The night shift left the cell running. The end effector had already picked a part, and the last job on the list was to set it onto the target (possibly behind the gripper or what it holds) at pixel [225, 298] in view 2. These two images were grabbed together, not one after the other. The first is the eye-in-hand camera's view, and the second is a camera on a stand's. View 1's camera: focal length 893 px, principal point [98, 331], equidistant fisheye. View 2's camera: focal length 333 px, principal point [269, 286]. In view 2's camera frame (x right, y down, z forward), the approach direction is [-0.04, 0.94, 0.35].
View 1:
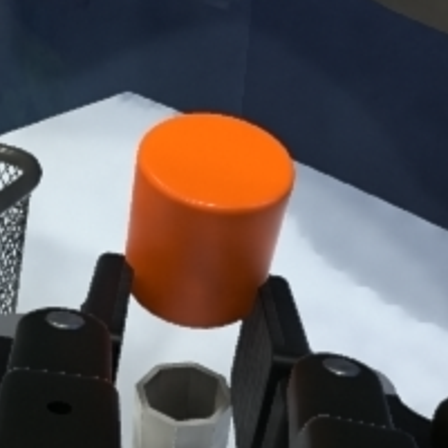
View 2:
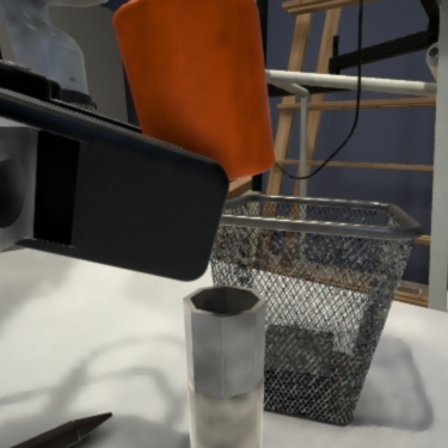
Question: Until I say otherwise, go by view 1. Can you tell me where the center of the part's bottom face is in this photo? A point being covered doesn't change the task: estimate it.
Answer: [193, 278]
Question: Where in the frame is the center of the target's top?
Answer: [185, 392]
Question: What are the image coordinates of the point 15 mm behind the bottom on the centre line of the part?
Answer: [206, 212]
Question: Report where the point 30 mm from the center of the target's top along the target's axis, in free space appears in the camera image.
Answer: [198, 261]
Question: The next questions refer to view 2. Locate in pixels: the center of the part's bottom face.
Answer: [216, 174]
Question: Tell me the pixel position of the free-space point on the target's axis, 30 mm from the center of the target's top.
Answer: [224, 161]
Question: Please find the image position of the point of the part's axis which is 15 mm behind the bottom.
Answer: [200, 90]
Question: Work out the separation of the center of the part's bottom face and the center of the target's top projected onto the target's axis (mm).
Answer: 27.4
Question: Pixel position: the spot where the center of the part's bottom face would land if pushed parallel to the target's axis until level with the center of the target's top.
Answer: [218, 298]
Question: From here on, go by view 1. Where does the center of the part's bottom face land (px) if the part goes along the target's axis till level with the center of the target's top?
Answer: [181, 397]
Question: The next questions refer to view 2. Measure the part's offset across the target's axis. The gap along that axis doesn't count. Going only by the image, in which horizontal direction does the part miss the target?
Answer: Leftward
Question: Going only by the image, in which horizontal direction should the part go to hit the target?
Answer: Rightward
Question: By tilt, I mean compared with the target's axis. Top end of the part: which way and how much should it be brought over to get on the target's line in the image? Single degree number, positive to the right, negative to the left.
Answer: 10°
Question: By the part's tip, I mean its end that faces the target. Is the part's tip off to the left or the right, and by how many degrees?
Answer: The right, 10°
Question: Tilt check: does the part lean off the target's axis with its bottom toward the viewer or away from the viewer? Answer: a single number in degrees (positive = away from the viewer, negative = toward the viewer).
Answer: 5
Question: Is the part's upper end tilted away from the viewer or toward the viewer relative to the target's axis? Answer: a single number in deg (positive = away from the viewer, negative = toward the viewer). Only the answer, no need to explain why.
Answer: -5
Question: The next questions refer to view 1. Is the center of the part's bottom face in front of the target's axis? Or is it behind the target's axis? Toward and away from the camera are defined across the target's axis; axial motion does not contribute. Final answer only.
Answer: in front
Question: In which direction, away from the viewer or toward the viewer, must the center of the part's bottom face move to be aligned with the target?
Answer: away
